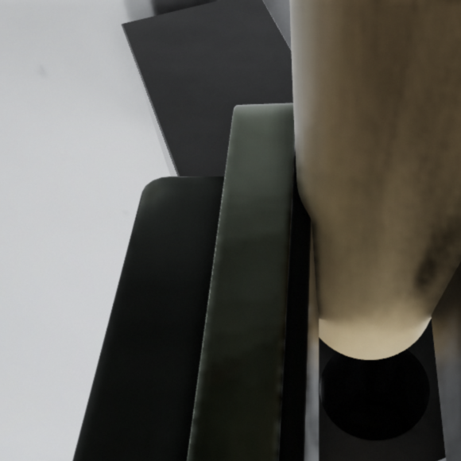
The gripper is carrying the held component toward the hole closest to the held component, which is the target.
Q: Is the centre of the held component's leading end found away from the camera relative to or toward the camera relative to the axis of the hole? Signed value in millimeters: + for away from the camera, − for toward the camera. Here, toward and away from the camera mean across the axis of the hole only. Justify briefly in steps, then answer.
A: Leading end at (368, 295), hole at (374, 387)
Gap along the axis ≈ 22.9 mm
Pushed straight in, it lands at (363, 381)
Its miss has a component of 5.2 px away from the camera
Scale that way ≈ 6.43 px/mm
Offset = 5.2 / 6.43 = 0.8 mm
So: 0.8

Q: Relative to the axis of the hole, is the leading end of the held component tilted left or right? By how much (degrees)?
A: 3 degrees left

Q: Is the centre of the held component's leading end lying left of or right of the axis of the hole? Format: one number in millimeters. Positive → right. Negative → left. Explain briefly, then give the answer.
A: Leading end at (368, 295), hole at (374, 387)
Gap along the axis ≈ 22.9 mm
Pushed straight in, it lands at (363, 381)
Its miss has a component of 11.5 px left
Scale that way ≈ 7.03 px/mm
Offset = 11.5 / 7.03 = 1.6 mm
So: -1.6

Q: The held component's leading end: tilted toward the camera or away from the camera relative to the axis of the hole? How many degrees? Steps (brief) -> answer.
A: If it were straight, the held component would be seen about 32° from end-on
It's seen about 17° from end-on
Its back end leans 32 - 17 = 15° toward the camera, so its leading end points away from the camera
So: 15 degrees away
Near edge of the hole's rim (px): (370, 440)
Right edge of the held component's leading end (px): (433, 301)
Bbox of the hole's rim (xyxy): [319, 339, 429, 440]
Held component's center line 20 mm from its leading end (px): (383, 227)
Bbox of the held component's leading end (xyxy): [303, 235, 433, 359]
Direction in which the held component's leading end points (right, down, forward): [-0.03, 0.27, 0.96]
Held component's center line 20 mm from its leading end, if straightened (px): (376, 173)
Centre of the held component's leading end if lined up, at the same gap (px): (382, 303)
